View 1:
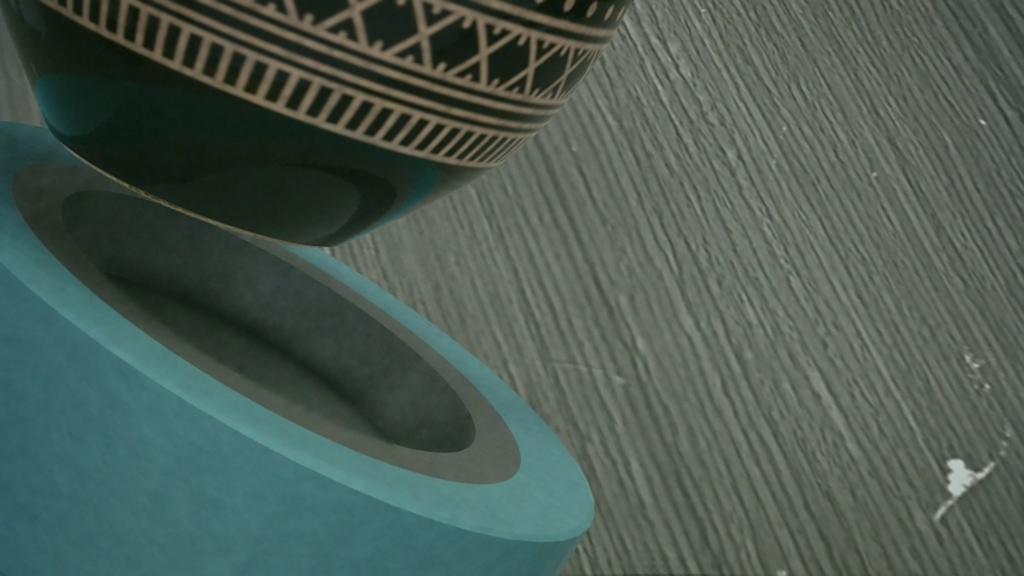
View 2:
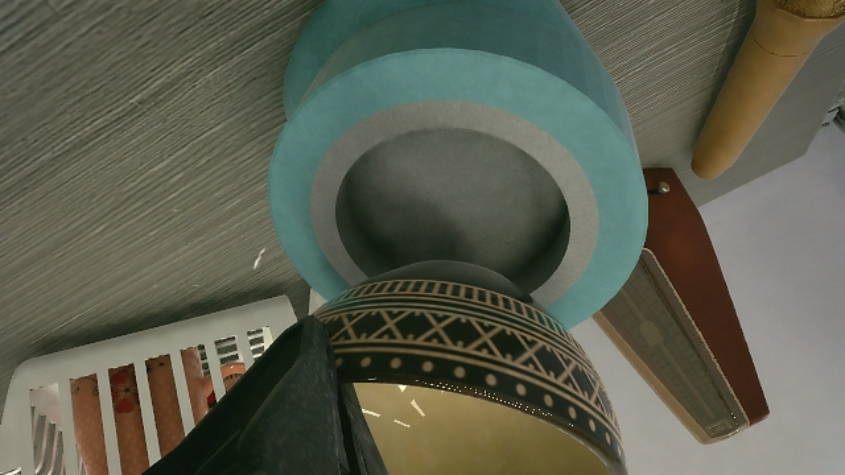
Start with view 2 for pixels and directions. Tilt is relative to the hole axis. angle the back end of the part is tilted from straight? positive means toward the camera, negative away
-8.1°

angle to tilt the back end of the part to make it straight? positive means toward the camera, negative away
+8.1°

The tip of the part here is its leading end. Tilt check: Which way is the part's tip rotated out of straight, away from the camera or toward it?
The tip is rotated 8.1° toward the camera.

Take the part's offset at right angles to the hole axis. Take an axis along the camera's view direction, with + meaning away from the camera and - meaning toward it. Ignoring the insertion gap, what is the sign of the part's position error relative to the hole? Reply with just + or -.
+

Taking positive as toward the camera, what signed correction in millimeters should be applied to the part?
+22.6 mm

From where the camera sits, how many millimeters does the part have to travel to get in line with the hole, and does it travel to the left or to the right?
6.2 mm, to the left
